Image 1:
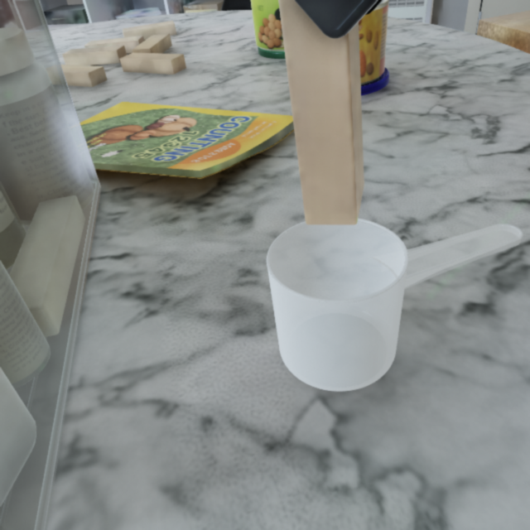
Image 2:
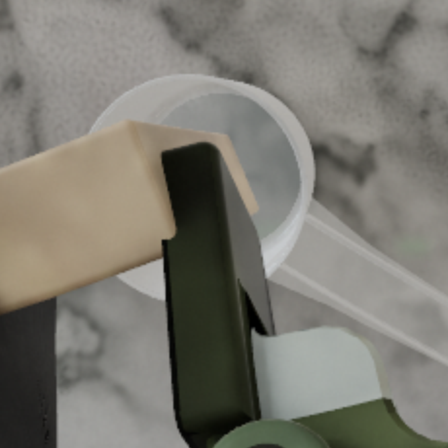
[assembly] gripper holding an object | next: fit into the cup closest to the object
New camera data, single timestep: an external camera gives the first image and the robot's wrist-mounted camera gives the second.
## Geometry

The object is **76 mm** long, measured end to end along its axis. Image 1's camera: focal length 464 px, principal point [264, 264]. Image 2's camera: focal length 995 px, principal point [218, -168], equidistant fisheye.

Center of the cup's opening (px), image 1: [335, 253]
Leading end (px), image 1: [336, 204]
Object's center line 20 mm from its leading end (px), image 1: [331, 144]
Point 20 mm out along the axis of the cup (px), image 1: [335, 202]
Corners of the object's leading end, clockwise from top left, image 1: [318, 187], [364, 185], [357, 226], [305, 226]
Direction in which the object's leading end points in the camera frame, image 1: [0.16, 0.80, 0.58]
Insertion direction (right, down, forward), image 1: [0.10, 0.78, 0.61]
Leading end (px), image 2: [180, 197]
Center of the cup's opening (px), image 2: [188, 190]
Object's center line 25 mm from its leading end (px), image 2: [151, 203]
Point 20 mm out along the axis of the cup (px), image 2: [169, 201]
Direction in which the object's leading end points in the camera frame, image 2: [0.15, 0.32, 0.94]
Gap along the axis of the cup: 18.0 mm
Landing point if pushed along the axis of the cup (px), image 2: [197, 187]
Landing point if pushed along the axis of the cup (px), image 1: [336, 250]

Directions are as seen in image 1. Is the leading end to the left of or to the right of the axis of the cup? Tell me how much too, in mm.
0.3 mm right

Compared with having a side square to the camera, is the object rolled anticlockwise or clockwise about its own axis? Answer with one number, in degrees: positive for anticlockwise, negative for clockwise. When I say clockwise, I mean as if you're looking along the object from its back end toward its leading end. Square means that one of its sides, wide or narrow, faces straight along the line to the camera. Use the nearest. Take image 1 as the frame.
-10

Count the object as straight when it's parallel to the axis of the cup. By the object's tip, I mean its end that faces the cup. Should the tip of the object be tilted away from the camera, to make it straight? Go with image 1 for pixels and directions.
Yes

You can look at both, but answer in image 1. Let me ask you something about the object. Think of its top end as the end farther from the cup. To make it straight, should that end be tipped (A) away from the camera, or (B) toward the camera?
B

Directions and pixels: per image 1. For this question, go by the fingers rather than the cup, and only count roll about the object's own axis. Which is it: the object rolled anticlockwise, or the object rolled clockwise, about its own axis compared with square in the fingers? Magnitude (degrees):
8° anticlockwise

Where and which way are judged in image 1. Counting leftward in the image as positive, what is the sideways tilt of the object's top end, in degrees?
3°

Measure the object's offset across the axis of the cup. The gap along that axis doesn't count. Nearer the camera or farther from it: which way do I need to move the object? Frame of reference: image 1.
Nearer the camera.

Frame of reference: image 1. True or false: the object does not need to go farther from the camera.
True
